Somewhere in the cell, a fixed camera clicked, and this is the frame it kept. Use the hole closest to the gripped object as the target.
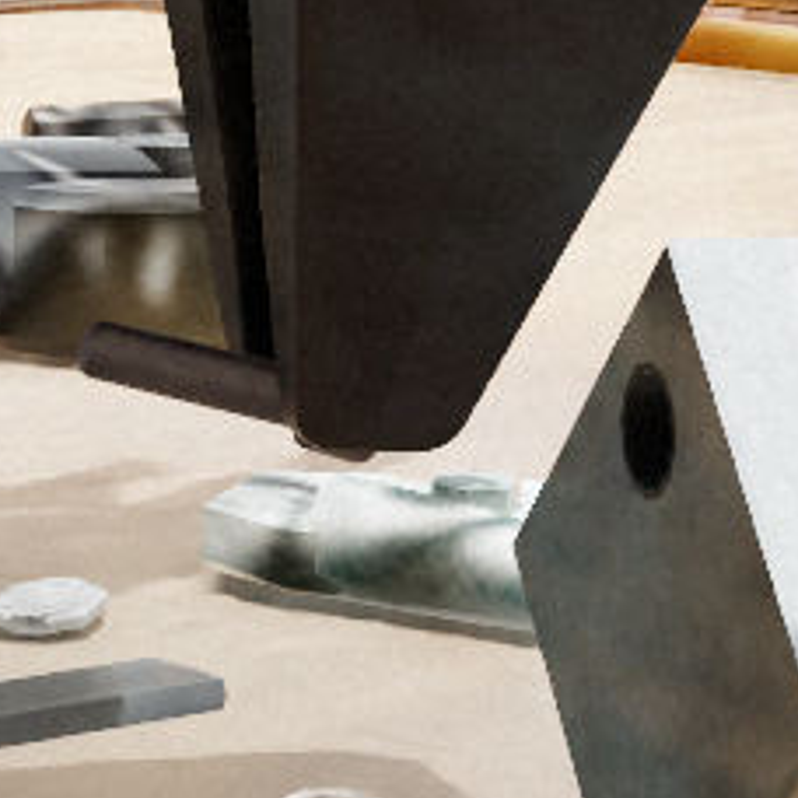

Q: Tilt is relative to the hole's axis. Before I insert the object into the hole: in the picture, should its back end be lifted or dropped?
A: Dropped
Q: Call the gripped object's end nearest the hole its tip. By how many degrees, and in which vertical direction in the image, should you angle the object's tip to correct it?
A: 15° up
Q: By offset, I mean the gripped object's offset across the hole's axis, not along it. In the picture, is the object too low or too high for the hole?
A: It's too high in the picture.
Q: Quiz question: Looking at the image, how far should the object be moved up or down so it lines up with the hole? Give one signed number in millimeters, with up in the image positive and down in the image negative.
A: -1.6 mm
